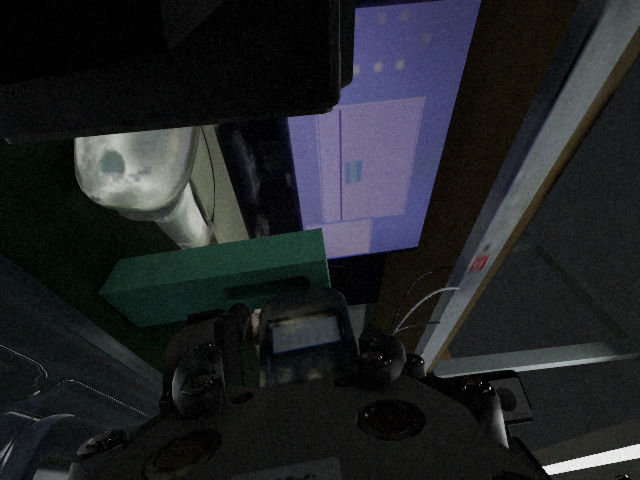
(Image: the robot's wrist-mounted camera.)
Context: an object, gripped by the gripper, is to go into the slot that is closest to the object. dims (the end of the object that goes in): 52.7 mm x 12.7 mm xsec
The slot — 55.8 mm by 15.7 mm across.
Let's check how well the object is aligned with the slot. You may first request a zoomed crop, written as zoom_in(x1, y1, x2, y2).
zoom_in(190, 230, 430, 470)
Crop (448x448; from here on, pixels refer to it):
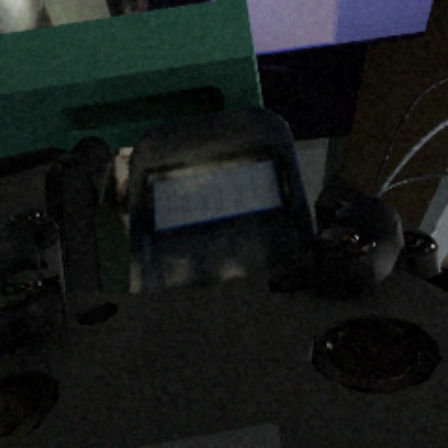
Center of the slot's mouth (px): [142, 111]
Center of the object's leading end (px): [207, 119]
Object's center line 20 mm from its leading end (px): [214, 175]
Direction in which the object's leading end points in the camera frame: [-0.15, -0.76, 0.63]
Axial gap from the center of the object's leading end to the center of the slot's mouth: 3.5 mm
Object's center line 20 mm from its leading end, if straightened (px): [210, 172]
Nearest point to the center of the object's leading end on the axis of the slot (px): [142, 119]
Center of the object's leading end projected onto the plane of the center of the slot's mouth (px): [207, 110]
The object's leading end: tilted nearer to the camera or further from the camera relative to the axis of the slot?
Nearer
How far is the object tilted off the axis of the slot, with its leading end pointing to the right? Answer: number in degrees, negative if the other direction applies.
-4.4
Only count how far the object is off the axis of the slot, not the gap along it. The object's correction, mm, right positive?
-21.9 mm
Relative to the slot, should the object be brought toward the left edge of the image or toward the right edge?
It should be brought toward the left edge.
